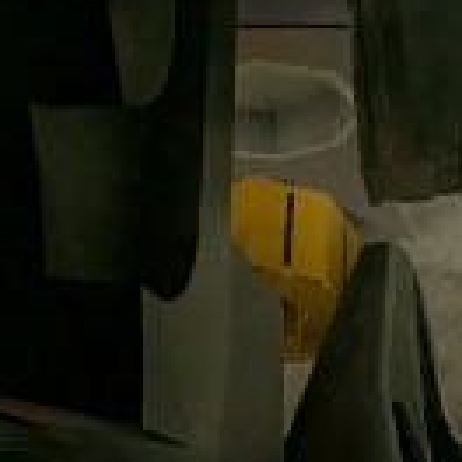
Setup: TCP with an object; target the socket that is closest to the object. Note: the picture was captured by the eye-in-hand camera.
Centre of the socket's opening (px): (266, 115)
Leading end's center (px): (266, 232)
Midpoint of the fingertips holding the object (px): (263, 261)
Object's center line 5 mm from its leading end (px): (264, 256)
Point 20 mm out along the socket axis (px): (267, 212)
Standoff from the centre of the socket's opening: 24 mm
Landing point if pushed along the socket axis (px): (266, 115)
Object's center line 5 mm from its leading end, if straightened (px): (266, 260)
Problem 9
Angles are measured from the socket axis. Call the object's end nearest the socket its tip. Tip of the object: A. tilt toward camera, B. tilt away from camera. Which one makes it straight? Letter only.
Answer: A
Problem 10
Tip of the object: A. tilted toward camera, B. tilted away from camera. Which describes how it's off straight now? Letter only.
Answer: B
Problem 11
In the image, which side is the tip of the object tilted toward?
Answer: Right
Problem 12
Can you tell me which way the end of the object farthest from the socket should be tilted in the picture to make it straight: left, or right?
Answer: Right
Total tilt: 16°
